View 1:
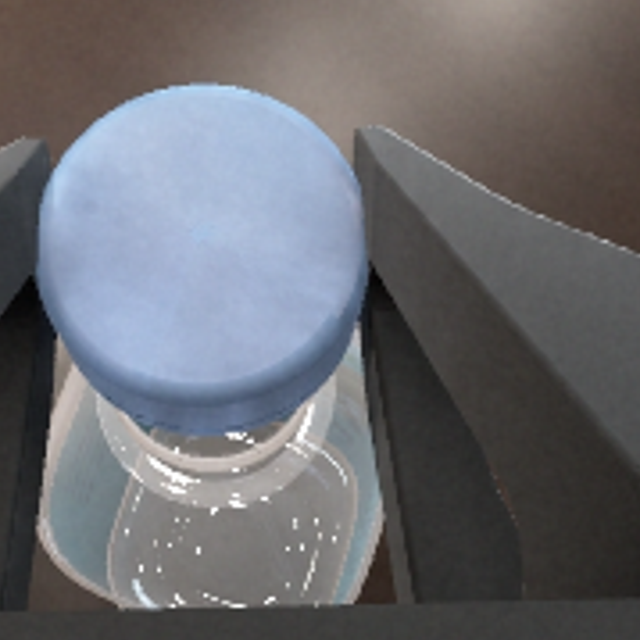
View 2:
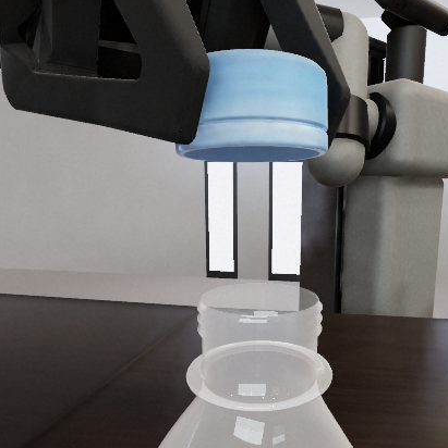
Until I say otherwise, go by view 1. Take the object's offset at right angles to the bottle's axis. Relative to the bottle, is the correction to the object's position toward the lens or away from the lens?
Away from the lens
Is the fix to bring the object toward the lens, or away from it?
Away from the lens, 1.9 mm.
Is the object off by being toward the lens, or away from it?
Toward the lens, 1.9 mm.
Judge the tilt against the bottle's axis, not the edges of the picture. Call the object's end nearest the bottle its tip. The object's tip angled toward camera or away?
away
